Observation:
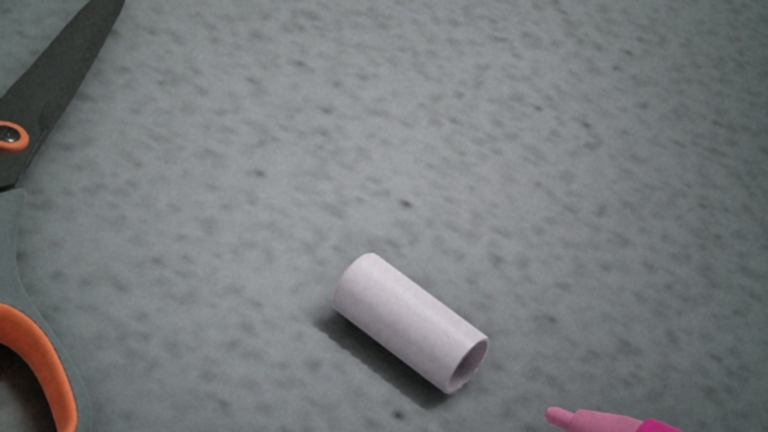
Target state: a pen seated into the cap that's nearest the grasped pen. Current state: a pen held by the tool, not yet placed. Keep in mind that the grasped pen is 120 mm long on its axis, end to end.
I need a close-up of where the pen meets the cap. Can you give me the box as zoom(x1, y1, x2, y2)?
zoom(440, 212, 660, 432)
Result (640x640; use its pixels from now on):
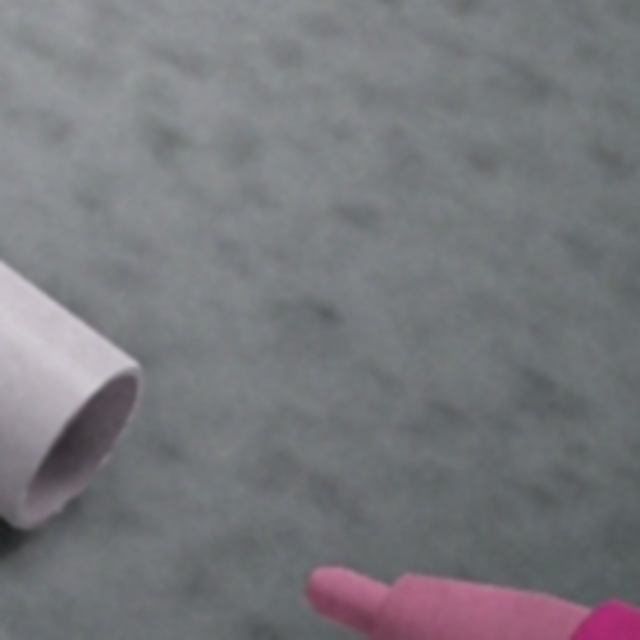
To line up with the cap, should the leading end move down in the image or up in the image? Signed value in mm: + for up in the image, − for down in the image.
-2.4
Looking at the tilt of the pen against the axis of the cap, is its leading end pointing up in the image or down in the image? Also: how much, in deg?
Down, 13°
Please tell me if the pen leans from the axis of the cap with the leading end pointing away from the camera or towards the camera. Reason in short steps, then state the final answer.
If it were straight, the pen would be seen about 76° from end-on
It's seen about 70° from end-on
Its back end leans 76 - 70 = 6° towards the camera, so its leading end points away from the camera
Answer: Away
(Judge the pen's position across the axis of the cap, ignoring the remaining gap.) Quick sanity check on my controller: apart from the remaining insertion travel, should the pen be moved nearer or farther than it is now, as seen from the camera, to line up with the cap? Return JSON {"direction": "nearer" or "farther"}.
{"direction": "farther"}
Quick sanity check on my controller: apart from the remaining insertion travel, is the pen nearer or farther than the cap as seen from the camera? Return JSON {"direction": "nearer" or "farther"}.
{"direction": "nearer"}
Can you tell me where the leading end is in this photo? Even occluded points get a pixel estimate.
(312, 584)
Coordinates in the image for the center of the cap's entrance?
(80, 448)
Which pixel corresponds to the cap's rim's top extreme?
(134, 375)
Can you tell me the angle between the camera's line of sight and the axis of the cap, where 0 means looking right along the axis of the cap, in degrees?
74°
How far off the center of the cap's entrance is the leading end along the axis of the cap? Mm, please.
23.1 mm
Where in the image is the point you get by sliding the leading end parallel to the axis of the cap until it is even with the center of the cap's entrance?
(80, 410)
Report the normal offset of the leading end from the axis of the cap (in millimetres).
6.7 mm
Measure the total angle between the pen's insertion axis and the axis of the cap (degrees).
15°
